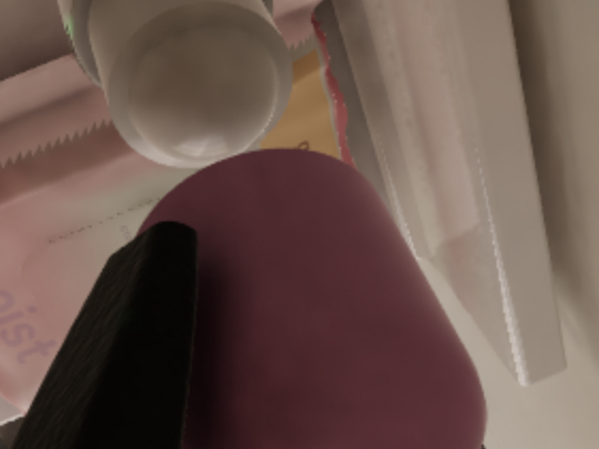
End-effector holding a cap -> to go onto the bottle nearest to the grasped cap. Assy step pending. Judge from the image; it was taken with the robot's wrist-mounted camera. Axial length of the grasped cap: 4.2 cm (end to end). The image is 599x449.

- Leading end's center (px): (259, 261)
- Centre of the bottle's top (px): (217, 126)
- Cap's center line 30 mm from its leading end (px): (324, 421)
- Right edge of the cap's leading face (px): (385, 210)
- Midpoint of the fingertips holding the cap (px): (296, 339)
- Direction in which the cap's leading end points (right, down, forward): [-0.24, -0.62, 0.75]
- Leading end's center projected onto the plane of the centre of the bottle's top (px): (214, 146)
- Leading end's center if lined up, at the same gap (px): (263, 240)
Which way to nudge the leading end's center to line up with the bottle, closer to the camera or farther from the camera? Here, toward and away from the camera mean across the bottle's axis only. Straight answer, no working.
Closer
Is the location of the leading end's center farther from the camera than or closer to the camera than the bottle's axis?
Farther
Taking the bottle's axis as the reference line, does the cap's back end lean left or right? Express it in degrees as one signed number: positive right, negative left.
+0.4
